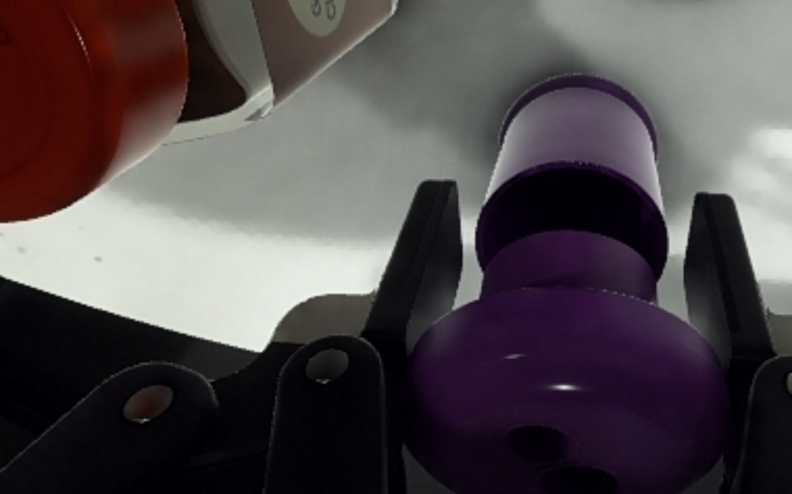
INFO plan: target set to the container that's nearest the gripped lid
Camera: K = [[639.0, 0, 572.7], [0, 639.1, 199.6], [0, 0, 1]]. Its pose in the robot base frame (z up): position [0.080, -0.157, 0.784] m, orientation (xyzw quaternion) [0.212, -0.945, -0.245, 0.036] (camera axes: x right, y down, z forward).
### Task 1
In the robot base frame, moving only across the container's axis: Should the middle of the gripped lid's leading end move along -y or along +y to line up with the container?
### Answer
+y
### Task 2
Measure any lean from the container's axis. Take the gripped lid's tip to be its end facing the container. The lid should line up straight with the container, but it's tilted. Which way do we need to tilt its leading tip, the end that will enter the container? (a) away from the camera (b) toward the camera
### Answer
a
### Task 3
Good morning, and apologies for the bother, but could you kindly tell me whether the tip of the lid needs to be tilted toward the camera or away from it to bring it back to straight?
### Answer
Away
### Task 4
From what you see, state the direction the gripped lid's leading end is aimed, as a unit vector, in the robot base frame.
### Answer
[0.11, -0.21, -0.97]
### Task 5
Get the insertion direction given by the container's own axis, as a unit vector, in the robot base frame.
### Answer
[0.00, 0.00, -1.00]
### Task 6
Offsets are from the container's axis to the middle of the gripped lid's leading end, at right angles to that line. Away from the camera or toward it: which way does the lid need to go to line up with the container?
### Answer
away
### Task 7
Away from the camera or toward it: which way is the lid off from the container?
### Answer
toward
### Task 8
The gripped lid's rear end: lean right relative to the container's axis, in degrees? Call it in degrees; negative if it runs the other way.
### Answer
+1
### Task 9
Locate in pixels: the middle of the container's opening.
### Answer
(571, 248)
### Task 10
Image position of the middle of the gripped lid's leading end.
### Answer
(569, 291)
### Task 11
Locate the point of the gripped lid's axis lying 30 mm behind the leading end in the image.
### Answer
(562, 468)
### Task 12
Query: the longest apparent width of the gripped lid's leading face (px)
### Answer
174 px
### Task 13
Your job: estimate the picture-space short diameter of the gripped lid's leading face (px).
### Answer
112 px
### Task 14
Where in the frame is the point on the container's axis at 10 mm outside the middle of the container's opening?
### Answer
(569, 275)
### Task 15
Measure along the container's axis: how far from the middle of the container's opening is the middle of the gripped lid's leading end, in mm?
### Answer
32.0 mm
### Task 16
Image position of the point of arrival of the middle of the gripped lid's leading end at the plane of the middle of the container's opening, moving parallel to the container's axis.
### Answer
(575, 199)
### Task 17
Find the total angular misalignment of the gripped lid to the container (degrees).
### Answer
14°
